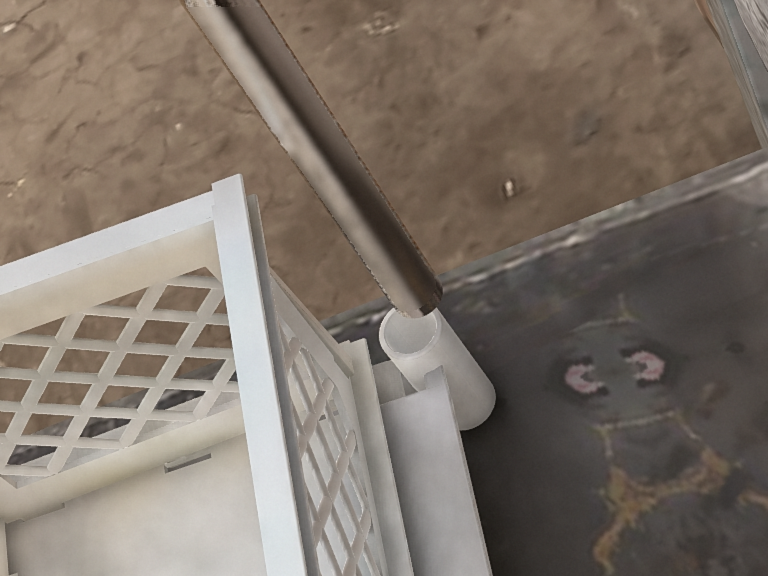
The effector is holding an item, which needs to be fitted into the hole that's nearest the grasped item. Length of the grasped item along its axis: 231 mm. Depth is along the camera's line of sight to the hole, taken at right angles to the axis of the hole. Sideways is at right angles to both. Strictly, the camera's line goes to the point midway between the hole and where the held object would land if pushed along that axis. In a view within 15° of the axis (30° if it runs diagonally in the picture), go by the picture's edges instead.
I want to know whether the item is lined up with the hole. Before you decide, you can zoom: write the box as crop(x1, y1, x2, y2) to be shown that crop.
crop(330, 190, 560, 420)
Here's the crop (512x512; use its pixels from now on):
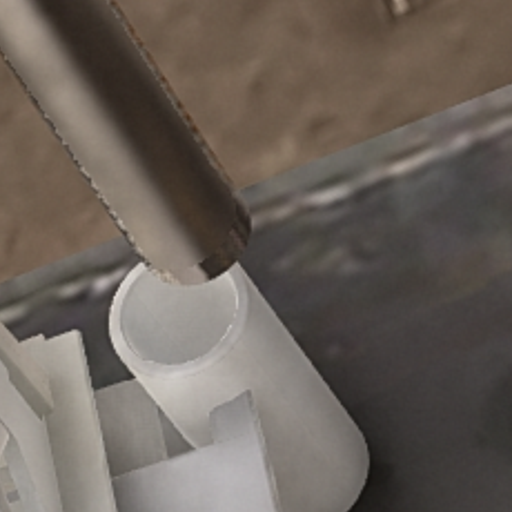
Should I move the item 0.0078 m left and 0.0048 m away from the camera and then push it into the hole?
Yes. It's already straight, so go ahead.
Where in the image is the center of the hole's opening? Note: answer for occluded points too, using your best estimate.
(178, 309)
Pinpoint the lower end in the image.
(194, 232)
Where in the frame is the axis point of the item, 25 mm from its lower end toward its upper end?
(134, 143)
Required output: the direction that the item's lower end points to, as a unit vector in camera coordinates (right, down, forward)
[0.32, 0.45, 0.83]
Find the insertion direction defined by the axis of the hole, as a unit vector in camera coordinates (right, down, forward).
[0.35, 0.46, 0.82]
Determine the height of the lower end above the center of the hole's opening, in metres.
0.0193 m
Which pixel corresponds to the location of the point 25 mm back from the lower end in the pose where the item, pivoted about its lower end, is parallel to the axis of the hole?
(127, 142)
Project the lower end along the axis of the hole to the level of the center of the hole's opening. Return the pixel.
(242, 298)
